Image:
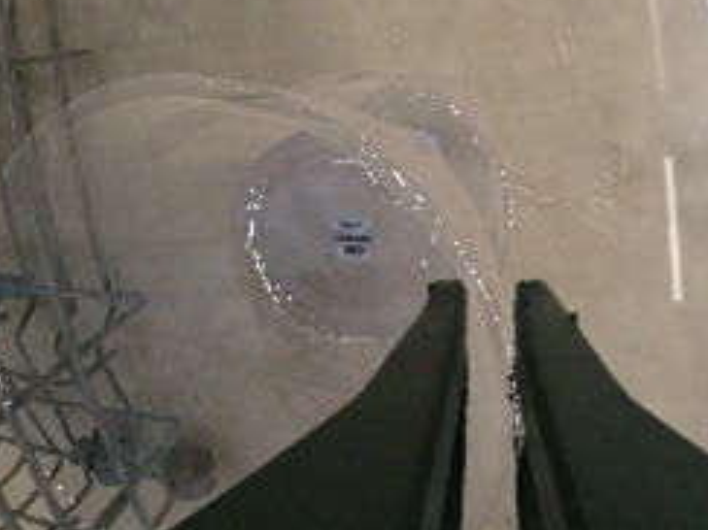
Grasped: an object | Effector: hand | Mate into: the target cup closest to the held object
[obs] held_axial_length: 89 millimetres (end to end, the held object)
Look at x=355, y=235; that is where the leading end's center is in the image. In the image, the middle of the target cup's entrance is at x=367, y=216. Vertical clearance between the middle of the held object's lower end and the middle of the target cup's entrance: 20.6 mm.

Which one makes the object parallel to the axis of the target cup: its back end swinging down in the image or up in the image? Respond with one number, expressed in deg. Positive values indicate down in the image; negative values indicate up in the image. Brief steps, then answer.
Leading end at x=355, y=235
50 mm back along its center line: x=293, y=299
If it were straight, that would be at x=283, y=327
The difference has a component of 28.5 px up in the image
At about 4.78 px/mm, that's 28.5 / 4.78 = 6.0 mm
Its back end leans asin(6.0 / 50) = 7° that way, so its leading end points down in the image
Final answer: +7
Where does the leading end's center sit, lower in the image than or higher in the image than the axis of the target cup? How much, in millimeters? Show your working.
Leading end at x=355, y=235, target cup at x=367, y=216
Gap along the axis ≈ 20.6 mm
Pushed straight in, it lands at x=375, y=209
Its miss has a component of 7.5 px up in the image
Scale that way ≈ 3.34 px/mm
Offset = 7.5 / 3.34 = 2.2 mm
Final answer: higher, 2.2 mm
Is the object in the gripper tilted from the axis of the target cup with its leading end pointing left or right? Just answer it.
left
